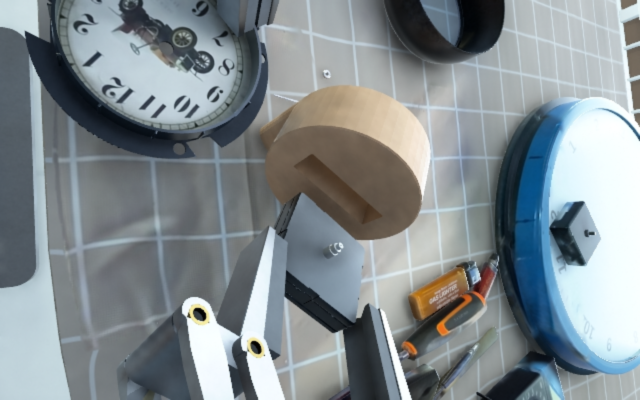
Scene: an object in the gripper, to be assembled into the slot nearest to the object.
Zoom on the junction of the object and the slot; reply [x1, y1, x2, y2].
[220, 110, 480, 370]
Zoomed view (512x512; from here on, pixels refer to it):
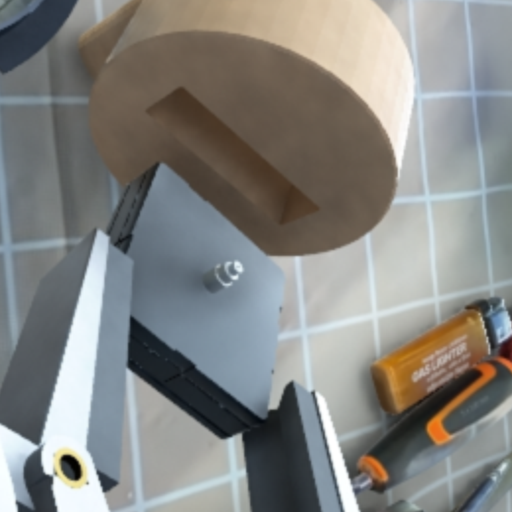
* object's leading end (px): (208, 228)
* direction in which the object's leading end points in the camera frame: [0.19, -0.60, 0.78]
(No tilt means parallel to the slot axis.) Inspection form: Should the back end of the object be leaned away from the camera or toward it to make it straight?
The back end should be leaned 14° away from the camera.
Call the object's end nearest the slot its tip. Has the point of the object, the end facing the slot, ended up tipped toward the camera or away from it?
Away from it
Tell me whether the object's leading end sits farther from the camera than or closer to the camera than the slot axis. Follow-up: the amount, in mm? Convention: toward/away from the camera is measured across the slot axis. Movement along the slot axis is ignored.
17.0 mm farther
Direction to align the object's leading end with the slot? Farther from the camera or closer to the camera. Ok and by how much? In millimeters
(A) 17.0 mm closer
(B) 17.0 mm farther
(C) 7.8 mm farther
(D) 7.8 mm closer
A
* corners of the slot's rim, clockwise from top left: (144, 110), (181, 85), (321, 209), (280, 225)
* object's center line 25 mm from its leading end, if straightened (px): (182, 296)
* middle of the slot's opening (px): (234, 161)
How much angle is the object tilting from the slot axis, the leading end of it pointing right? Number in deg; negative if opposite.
-4
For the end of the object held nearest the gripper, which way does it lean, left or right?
right
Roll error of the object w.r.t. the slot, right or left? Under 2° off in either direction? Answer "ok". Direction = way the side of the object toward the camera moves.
ok
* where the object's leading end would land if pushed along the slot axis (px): (222, 193)
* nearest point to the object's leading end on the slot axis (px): (220, 197)
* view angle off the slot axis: 50°
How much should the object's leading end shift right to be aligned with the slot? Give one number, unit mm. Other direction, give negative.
0.0
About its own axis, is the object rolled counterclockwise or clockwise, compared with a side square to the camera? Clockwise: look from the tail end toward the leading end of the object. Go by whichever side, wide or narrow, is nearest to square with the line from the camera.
clockwise
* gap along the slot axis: 14.4 mm
